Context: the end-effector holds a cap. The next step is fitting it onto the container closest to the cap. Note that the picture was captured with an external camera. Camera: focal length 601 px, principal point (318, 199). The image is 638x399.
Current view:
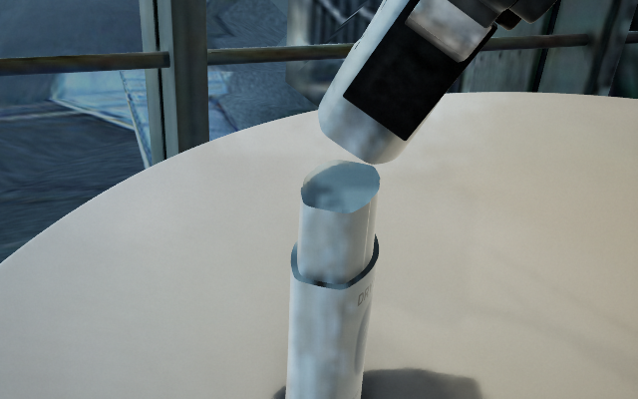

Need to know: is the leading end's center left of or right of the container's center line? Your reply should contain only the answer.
right

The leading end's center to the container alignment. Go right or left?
left

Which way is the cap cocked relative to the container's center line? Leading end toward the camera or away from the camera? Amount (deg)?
3.2 degrees away

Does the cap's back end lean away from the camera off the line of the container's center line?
no

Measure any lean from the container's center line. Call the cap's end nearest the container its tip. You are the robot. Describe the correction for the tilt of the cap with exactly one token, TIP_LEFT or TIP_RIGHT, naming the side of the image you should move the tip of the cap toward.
TIP_RIGHT
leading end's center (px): (362, 126)
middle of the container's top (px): (341, 183)
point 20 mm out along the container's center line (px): (346, 127)

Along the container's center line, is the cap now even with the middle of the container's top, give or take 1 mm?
no
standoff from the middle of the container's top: 20.9 mm
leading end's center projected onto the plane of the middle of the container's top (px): (356, 183)
